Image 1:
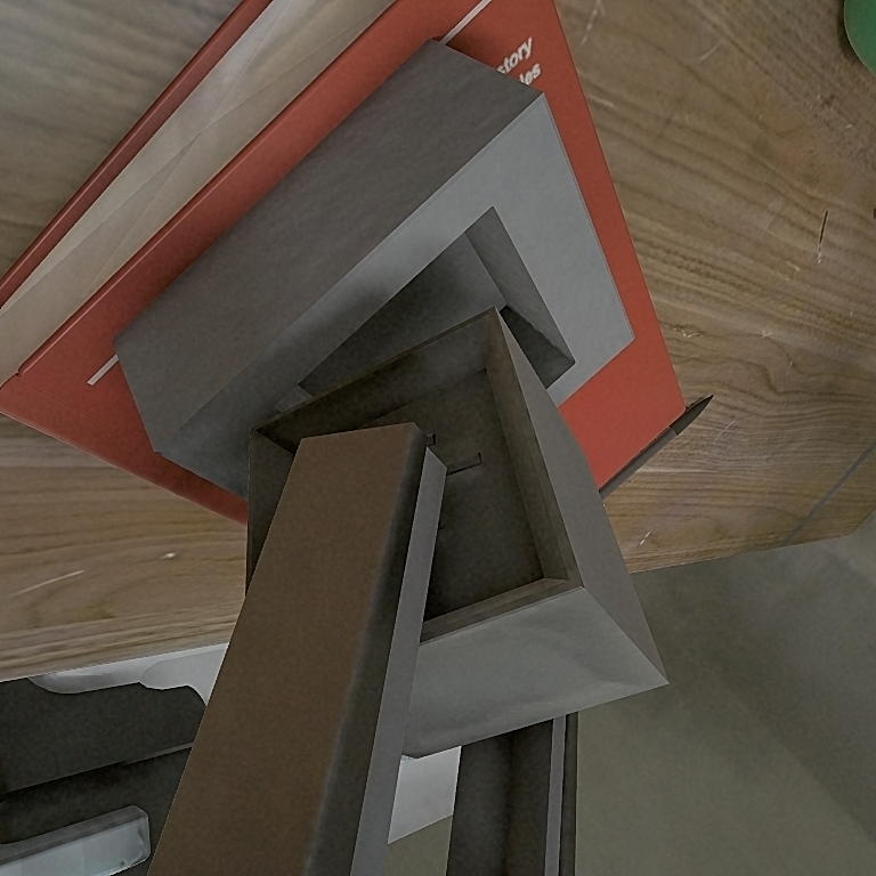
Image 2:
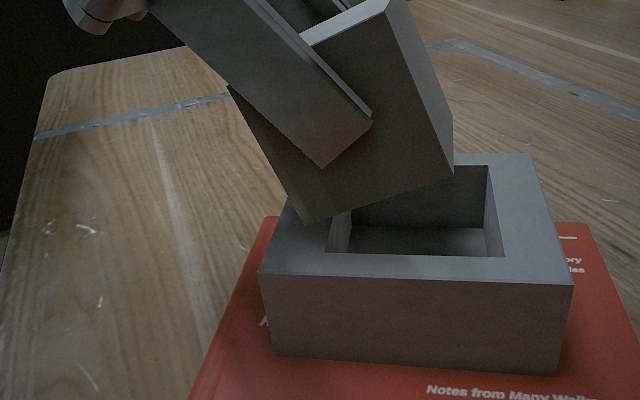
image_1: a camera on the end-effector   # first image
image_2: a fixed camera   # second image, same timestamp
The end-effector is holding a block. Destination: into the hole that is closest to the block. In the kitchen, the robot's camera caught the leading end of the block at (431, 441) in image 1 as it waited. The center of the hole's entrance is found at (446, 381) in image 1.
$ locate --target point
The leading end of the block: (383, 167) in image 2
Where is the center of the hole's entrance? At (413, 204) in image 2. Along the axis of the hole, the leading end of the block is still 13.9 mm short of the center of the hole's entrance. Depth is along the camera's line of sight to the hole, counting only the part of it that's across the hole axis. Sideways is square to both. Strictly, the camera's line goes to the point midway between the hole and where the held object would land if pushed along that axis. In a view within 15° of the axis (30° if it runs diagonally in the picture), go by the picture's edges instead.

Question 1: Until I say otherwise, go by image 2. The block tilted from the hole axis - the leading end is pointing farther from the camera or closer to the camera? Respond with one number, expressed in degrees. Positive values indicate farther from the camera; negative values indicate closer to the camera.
-7

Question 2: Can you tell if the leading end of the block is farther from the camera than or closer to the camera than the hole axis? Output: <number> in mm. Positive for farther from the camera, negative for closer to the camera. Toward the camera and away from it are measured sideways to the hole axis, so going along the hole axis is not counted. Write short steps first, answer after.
Image 2: leading end at (383, 167), hole at (413, 204)
Image 1: leading end at (431, 441), hole at (446, 381)
Let g be the gap along the axis, d the offset away from image 2's camera, and s the offset to the right in image 2
s ≈ -10.9 mm
In image 2 it looks 14.1 mm out along the axis: 0.83 g + 0.56 d + 0.02 s = 14.1
In image 1 it looks 7.5 mm out along the axis: 0.75 g - 0.66 d - 0.03 s = 7.5
Solving: g = 13.9 mm, d = 4.9 mm
Answer: +4.9

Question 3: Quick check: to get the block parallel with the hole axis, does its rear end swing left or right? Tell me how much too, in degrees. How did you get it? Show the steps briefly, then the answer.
Leading end at (383, 167)
50 mm back along its center line: (324, 43)
If it were straight, that would be at (377, 32)
The difference has a component of 55.0 px left
At about 3.02 px/mm, that's 55.0 / 3.02 = 18.2 mm
Its rear end leans asin(18.2 / 50) = 21° that way, so its leading end points right
Answer: Right, 21 degrees

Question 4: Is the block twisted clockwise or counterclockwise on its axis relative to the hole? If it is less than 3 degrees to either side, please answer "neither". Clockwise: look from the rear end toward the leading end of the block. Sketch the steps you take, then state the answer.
Across its leading end, its midline runs from (320, 189) to (453, 142)
Matched to the hole, that would run from (320, 190) to (453, 141)
So it's rolled about 1° clockwise
Answer: neither

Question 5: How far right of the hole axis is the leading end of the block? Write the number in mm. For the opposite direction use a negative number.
-10.9

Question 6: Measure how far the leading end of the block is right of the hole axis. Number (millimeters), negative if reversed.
-10.9
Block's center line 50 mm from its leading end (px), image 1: (475, 670)
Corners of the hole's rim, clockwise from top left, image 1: (273, 406), (493, 205), (576, 362), (412, 508)
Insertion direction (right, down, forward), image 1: [-0.50, -0.61, 0.61]
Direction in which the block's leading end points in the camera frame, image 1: [-0.15, -0.77, 0.62]
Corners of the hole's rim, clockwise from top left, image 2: (346, 165), (488, 165), (505, 257), (324, 252)
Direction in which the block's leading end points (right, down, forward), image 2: [0.44, 0.82, 0.36]
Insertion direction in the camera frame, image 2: [0.10, 0.83, 0.54]
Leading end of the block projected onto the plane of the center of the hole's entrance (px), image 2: (384, 198)
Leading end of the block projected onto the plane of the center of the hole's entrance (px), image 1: (401, 404)
